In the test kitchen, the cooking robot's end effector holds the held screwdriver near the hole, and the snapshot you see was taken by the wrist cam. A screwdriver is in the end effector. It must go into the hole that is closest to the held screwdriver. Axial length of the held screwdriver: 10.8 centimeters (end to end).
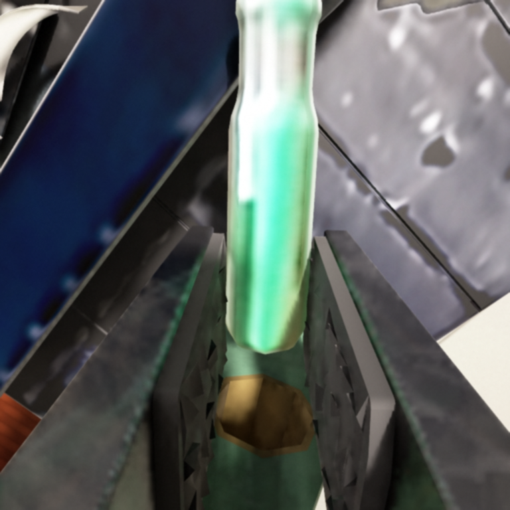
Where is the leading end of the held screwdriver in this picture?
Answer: (265,336)
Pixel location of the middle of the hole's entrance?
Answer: (262,410)
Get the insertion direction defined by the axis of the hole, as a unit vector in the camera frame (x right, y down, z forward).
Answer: [-0.19, 0.91, 0.37]
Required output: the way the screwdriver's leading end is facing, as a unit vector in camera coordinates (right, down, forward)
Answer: [-0.03, 0.93, 0.36]
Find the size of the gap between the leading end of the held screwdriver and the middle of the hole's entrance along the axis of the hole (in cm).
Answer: 1.49 cm
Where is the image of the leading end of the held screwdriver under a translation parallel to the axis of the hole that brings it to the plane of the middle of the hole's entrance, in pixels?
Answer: (249,401)
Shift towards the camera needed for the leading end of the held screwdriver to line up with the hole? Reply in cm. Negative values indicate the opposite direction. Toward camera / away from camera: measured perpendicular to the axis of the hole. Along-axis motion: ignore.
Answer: 0.15
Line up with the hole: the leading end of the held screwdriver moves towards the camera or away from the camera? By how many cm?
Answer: towards, 0.15 cm
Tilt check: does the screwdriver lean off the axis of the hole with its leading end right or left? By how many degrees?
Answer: right, 9 degrees
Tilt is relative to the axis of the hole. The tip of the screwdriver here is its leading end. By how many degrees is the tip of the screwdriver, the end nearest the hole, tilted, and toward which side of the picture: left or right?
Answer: 9° to the right
